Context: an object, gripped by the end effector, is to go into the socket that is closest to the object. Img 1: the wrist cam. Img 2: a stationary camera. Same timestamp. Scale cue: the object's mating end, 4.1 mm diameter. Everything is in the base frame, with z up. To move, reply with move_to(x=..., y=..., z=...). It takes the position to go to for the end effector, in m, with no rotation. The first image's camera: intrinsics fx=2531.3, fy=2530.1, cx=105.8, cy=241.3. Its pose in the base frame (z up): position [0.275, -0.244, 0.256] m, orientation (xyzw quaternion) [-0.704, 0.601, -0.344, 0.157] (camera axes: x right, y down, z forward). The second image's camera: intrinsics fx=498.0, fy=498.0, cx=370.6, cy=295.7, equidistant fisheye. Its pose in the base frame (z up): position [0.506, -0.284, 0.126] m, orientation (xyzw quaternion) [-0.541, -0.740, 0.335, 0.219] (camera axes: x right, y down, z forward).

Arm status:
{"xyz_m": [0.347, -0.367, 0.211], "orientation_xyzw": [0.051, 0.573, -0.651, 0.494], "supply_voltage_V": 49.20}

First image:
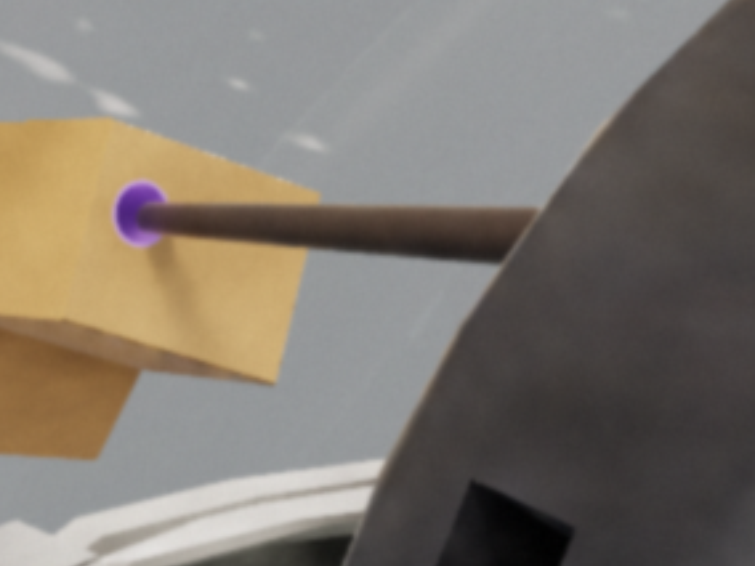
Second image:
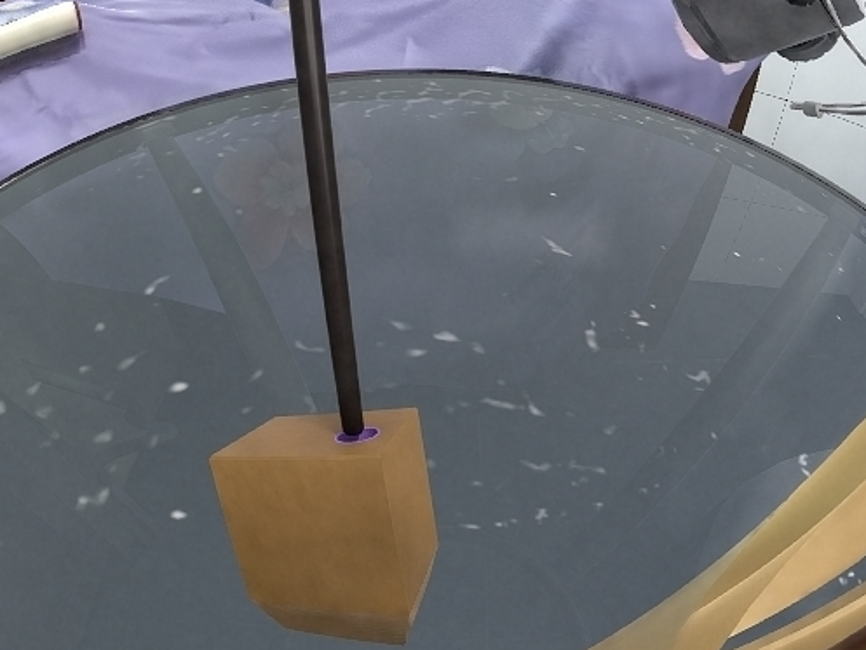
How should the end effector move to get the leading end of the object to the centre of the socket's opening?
move_to(x=0.347, y=-0.366, z=0.211)
